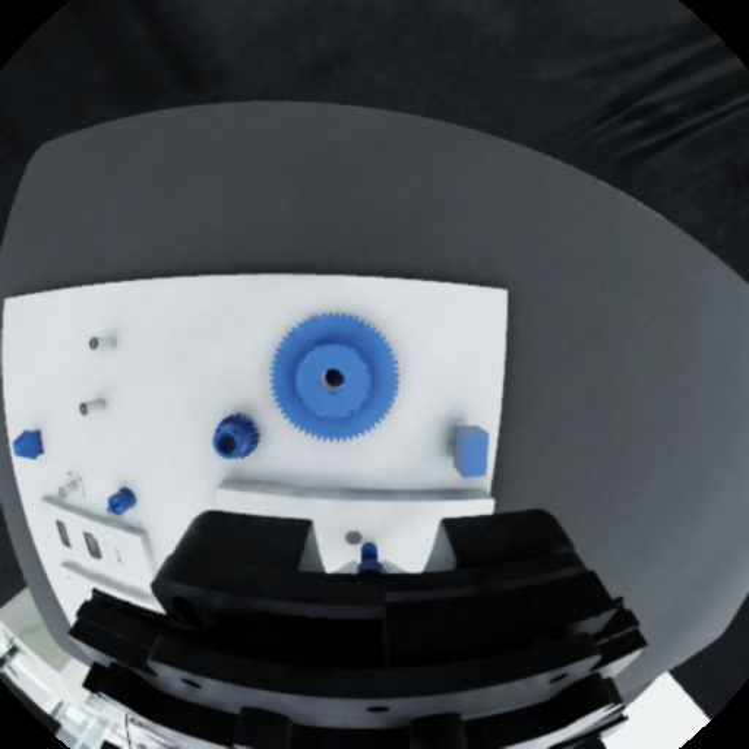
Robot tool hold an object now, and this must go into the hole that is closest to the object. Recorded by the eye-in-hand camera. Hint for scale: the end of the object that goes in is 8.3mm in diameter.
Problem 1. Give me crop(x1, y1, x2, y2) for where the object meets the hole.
crop(290, 480, 440, 630)
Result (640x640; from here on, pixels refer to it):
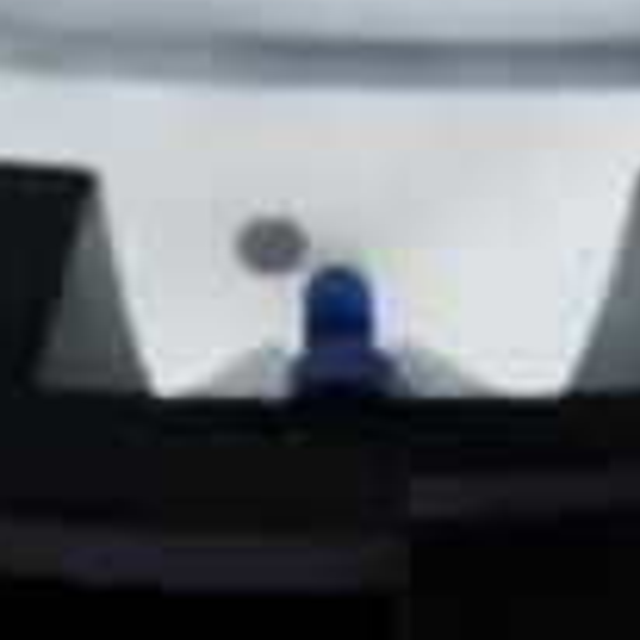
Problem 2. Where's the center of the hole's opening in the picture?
(271, 246)
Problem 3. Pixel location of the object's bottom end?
(338, 290)
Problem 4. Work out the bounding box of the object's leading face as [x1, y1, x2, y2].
[304, 263, 371, 317]
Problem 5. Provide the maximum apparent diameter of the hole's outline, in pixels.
73
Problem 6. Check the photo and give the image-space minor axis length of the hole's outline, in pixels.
58
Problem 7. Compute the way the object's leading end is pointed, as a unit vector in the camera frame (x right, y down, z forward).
[-0.03, -0.04, 1.00]
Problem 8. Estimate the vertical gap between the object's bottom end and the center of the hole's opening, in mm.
2.0
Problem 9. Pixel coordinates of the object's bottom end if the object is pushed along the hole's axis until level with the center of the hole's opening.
(337, 282)
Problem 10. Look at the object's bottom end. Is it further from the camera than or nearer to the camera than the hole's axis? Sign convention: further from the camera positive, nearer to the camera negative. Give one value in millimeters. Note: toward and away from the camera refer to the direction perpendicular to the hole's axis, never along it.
5.6
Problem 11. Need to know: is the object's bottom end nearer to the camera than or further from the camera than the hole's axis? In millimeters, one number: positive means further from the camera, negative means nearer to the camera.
5.6
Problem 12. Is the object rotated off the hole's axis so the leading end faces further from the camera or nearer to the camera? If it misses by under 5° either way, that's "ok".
ok
